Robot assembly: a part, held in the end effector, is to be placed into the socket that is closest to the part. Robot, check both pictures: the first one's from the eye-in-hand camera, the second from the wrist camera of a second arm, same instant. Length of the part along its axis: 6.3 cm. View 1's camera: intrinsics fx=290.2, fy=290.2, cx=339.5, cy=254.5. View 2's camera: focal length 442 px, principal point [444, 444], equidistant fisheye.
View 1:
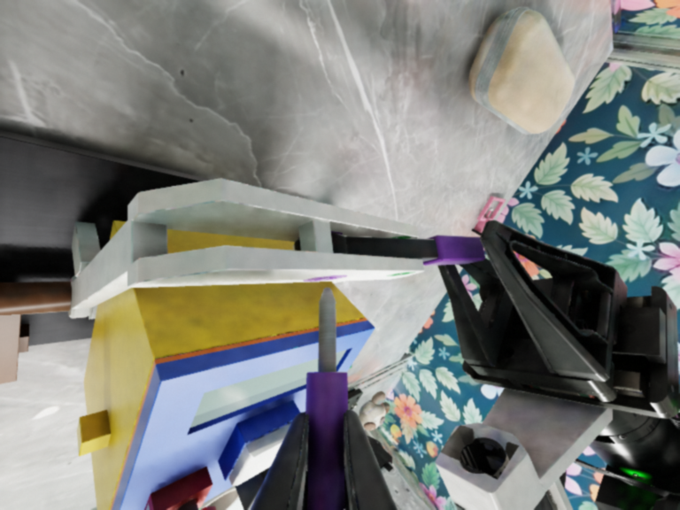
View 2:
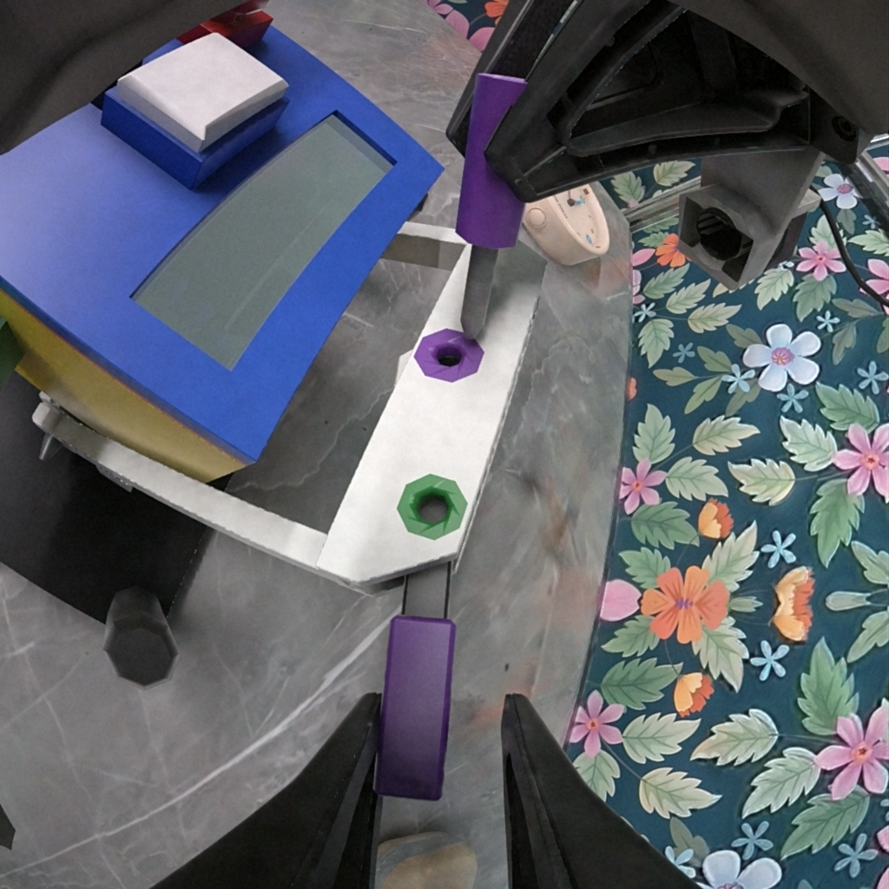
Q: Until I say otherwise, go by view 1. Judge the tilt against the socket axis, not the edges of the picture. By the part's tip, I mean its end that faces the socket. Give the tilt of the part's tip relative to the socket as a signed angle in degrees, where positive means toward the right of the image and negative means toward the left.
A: +6.6°
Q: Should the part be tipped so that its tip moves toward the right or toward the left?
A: Its tip should move toward the left.
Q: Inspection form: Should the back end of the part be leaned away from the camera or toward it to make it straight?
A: The back end should be leaned 10.9° away from the camera.
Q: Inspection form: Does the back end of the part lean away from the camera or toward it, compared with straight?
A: The back end leans 10.9° toward the camera.
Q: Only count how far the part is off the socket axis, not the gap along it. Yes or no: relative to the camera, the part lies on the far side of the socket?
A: No
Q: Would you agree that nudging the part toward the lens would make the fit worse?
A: Yes
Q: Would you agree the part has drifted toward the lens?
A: Yes
